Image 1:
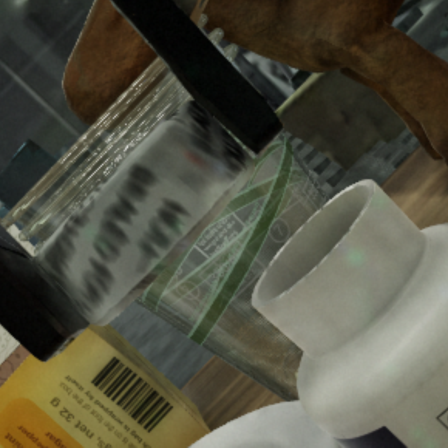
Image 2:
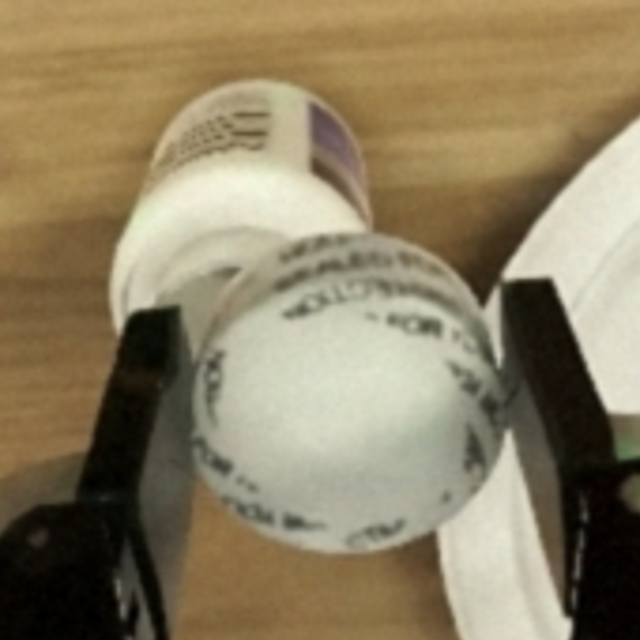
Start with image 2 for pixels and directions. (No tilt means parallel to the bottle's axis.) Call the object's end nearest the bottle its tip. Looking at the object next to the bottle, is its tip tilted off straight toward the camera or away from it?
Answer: Its tip is tilted off toward the camera.
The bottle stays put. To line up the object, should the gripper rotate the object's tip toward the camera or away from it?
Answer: Rotate the tip 5° away from the camera.
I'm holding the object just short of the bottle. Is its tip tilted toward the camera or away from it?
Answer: Toward the camera.
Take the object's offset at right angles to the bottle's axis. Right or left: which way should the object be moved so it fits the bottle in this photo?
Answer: left
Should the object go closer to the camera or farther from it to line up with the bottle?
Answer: Farther
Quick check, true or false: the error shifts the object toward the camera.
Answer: True
